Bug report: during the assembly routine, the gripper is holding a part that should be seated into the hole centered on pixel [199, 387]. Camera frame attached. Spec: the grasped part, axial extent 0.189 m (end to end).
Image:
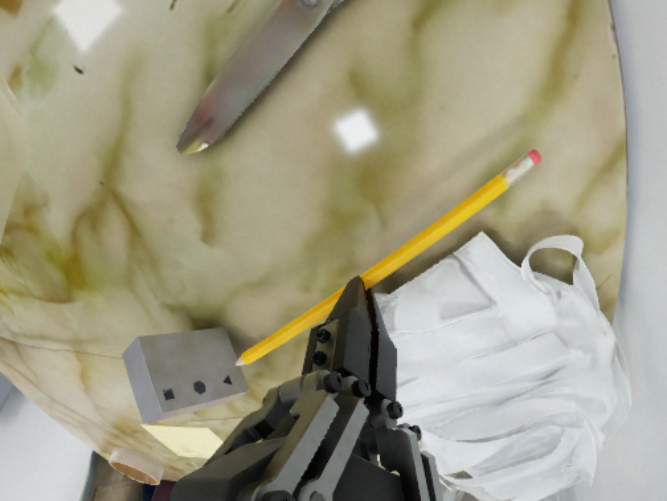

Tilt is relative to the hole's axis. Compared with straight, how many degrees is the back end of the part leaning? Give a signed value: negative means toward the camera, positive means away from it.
+8°

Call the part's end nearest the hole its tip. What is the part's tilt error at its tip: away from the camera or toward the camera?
The tip is off by 8° toward the camera.

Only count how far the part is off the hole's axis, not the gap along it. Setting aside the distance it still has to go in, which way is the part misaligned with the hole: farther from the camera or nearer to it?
Farther
